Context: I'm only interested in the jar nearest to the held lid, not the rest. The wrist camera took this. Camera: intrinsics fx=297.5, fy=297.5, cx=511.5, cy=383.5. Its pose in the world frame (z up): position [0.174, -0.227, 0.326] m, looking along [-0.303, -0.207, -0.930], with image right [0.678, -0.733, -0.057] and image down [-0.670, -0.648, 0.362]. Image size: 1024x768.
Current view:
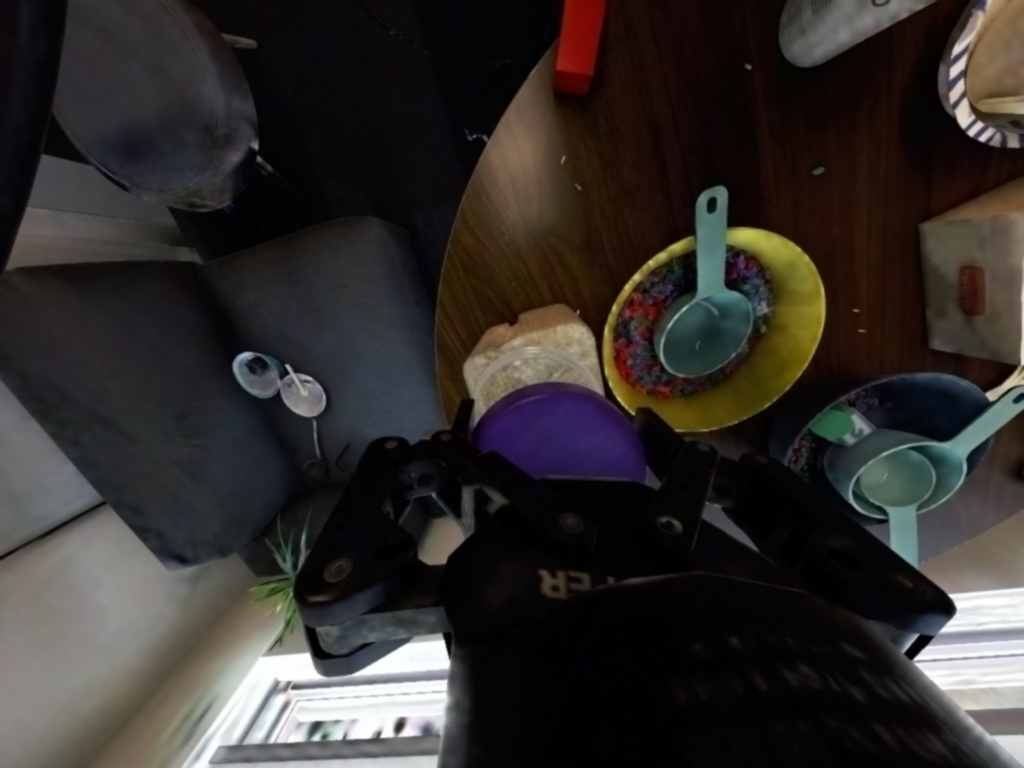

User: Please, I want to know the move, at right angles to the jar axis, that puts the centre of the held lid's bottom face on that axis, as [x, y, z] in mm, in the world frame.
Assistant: [1.6, 11.0, 0.0]
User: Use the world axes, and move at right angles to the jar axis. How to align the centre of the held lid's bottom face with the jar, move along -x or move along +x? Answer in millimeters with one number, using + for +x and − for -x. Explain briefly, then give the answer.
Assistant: Move right ≈ -6.0 mm, along [0.75, -0.66, 0.00]
Move farther from the camera ≈ -9.3 mm, along [-0.66, -0.75, 0.00]
x: -6.0 × 0.75 + -9.3 × -0.66 = 1.6 mm
Answer: 1.6
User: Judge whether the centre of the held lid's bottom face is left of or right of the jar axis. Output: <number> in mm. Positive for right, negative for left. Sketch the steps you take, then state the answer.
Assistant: Leading end at (551, 465), jar at (537, 420)
Gap along the axis ≈ 36.0 mm
Pushed straight on, it lands at (547, 431)
Its miss has a component of 9.2 px right
Scale that way ≈ 1.53 px/mm
Offset = 9.2 / 1.53 = 6.0 mm
Answer: 6.0
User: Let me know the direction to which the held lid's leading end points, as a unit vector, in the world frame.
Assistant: [-0.12, 0.00, -0.99]
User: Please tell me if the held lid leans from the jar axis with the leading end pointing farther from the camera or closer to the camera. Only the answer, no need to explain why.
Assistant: farther
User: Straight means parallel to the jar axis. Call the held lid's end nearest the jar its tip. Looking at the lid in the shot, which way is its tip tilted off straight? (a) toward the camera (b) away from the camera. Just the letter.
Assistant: b
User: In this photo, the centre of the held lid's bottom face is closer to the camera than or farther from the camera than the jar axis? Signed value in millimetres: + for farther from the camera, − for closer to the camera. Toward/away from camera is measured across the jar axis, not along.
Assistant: 9.3
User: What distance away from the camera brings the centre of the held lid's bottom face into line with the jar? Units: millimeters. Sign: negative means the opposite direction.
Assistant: -9.3
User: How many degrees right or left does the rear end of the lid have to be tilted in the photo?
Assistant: 5° left.
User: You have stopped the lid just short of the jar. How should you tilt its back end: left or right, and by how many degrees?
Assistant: Left, 5°
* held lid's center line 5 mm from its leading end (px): (552, 470)
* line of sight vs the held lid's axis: 33°
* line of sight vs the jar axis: 28°
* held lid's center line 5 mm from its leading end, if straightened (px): (551, 471)
